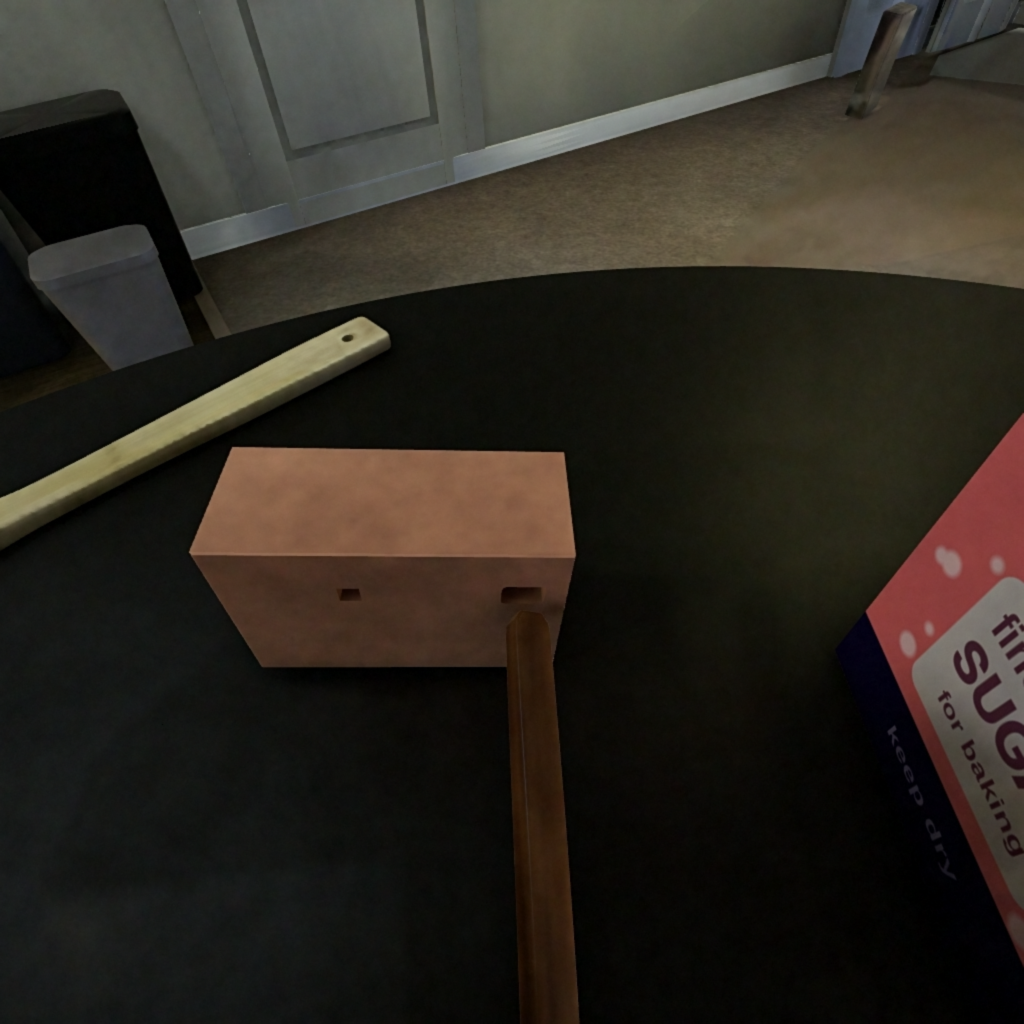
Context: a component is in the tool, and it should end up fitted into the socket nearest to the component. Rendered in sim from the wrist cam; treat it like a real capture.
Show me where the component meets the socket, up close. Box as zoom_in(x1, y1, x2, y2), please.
zoom_in(430, 540, 640, 750)
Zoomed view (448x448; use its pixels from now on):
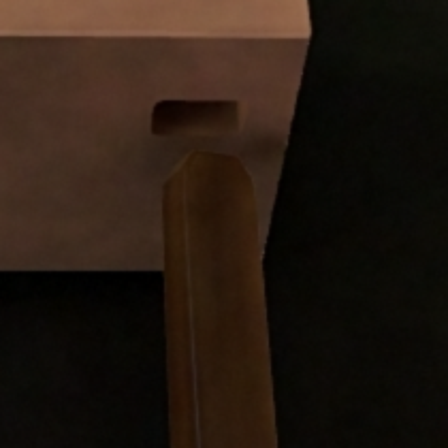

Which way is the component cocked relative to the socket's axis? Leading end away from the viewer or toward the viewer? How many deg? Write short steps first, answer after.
If it were straight, the component would be seen about 60° from end-on
It's seen about 65° from end-on
Its rear end leans 65 - 60 = 5° away from the viewer, so its leading end points toward the viewer
Answer: Toward, 5°

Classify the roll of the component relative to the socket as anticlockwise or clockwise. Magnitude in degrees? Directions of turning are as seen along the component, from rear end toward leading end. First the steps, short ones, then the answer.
Across its leading end, its midline runs from (177, 154) to (235, 164)
Matched to the socket, that would run from (174, 159) to (239, 159)
So it's rolled about 22° clockwise
Answer: Clockwise, 22°

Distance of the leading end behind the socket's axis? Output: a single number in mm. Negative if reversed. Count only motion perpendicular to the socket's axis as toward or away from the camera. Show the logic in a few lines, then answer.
Leading end at (206, 159), socket at (198, 118)
Gap along the axis ≈ 3.7 mm
Pushed straight in, it lands at (205, 133)
Its miss has a component of 15.6 px away from the viewer
Scale that way ≈ 4.23 px/mm
Offset = 15.6 / 4.23 = 3.7 mm
Answer: 3.7
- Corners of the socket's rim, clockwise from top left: (152, 100), (248, 100), (243, 135), (150, 135)
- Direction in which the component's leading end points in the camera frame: [-0.03, -0.82, 0.57]
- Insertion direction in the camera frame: [-0.02, -0.76, 0.64]
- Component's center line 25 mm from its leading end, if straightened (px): (215, 356)
